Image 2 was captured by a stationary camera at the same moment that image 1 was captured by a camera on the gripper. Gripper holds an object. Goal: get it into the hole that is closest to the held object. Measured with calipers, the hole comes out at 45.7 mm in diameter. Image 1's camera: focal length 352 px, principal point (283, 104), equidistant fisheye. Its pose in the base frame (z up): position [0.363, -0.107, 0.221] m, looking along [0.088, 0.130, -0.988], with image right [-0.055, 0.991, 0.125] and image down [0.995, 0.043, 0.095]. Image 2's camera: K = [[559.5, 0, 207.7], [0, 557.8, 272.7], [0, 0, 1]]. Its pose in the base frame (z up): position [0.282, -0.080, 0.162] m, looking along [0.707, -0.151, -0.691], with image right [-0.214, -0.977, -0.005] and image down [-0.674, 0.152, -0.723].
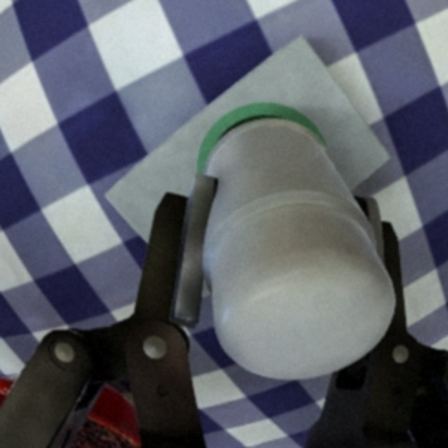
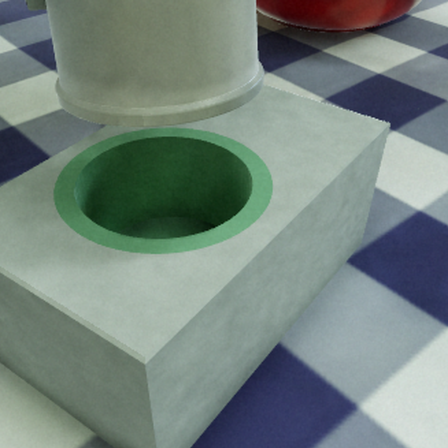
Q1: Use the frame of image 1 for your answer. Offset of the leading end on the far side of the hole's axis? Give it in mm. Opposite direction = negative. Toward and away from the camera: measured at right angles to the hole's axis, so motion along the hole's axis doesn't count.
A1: -3.3
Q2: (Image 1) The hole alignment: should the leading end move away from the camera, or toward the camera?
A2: away
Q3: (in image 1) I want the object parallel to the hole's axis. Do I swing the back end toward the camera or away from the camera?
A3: toward
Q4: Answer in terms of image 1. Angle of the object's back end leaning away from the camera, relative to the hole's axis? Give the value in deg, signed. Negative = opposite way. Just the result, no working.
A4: 5.8
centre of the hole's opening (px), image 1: (264, 169)
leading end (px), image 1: (269, 182)
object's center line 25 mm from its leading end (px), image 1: (278, 218)
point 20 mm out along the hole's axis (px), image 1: (268, 184)
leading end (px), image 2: (160, 85)
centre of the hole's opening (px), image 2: (164, 181)
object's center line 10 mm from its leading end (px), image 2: (156, 37)
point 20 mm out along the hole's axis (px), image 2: (158, 110)
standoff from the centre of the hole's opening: 27.7 mm
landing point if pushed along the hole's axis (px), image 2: (167, 188)
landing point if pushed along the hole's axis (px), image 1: (263, 161)
